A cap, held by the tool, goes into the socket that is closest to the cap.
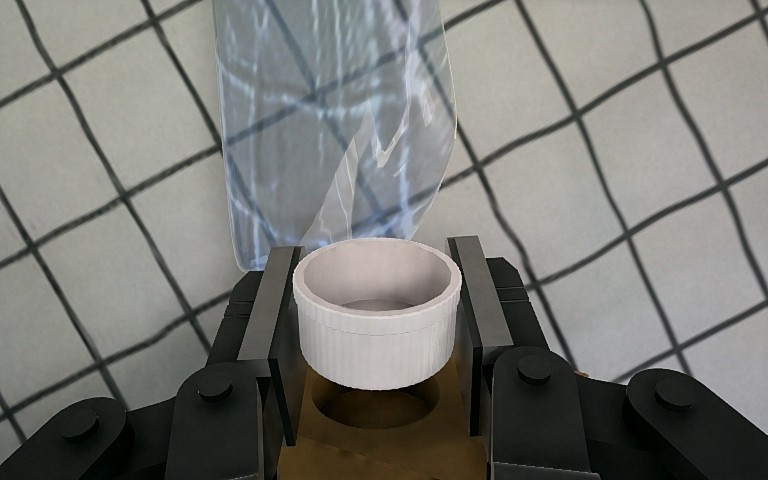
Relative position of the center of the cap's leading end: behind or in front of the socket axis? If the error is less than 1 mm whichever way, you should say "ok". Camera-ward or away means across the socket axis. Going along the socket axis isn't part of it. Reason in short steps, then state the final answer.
Leading end at [377, 343], socket at [375, 389]
Gap along the axis ≈ 23.0 mm
Pushed straight in, it lands at [376, 438]
Its miss has a component of 49.2 px toward the viewer
Scale that way ≈ 2.56 px/mm
Offset = 49.2 / 2.56 = 19.2 mm
So: In front
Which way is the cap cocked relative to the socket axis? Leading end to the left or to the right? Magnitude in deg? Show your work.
Leading end at [377, 343]
10 mm back along its center line: [377, 300]
If it were straight, that would be at [377, 297]
The difference has a component of 0.1 px to the left
At about 5.07 px/mm, that's 0.1 / 5.07 = 0.0 mm
Its rear end leans asin(0.0 / 10) = 0° that way
So: 0 degrees
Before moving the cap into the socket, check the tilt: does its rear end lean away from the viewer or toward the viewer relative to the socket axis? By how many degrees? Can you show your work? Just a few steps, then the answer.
Leading end at [377, 343]
10 mm back along its center line: [377, 300]
If it were straight, that would be at [377, 297]
The difference has a component of 2.6 px toward the viewer
At about 2.05 px/mm, that's 2.6 / 2.05 = 1.3 mm
Its rear end leans asin(1.3 / 10) = 7° that way, so its leading end points away from the viewer
So: 7 degrees toward
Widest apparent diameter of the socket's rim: 129 px
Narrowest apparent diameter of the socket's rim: 72 px
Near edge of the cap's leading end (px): [377, 394]
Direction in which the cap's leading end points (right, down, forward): [-0.01, 0.91, 0.42]
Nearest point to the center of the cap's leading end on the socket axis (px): [376, 304]
